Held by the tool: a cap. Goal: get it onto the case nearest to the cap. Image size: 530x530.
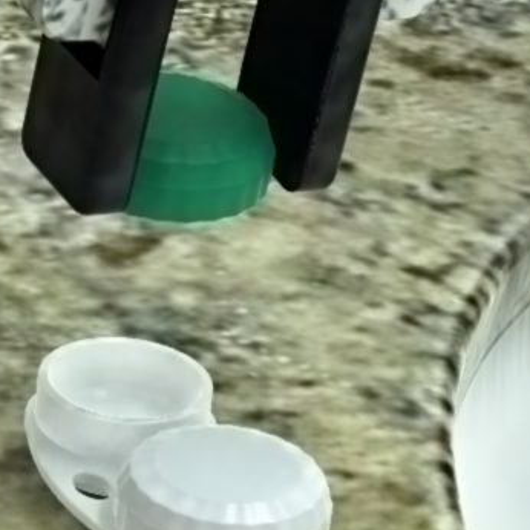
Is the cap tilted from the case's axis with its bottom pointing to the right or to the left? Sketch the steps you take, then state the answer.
Bottom at [162, 169]
10 mm back along its center line: [171, 109]
If it were straight, that would be at [169, 107]
The difference has a component of 2.3 px to the right
At about 6.89 px/mm, that's 2.3 / 6.89 = 0.3 mm
Its top leans asin(0.3 / 10) = 2° that way, so its bottom points to the left
=> left
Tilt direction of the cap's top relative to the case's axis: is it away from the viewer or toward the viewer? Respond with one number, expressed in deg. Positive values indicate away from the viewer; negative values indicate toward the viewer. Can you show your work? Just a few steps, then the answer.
If it were straight, the cap would be seen about 64° from end-on
It's seen about 62° from end-on
Its top leans 64 - 62 = 2° toward the viewer, so its bottom points away from the viewer
=> -2
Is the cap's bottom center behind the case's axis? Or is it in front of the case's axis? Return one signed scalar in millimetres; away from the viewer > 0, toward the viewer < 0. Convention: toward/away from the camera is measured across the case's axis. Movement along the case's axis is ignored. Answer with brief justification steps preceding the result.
Bottom at [162, 169], case at [126, 378]
Gap along the axis ≈ 37.7 mm
Pushed straight on, it lands at [137, 393]
Its miss has a component of 13.2 px toward the viewer
Scale that way ≈ 3.17 px/mm
Offset = 13.2 / 3.17 = 4.2 mm
=> -4.2
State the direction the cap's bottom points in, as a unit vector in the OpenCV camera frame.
[-0.11, 0.81, 0.57]
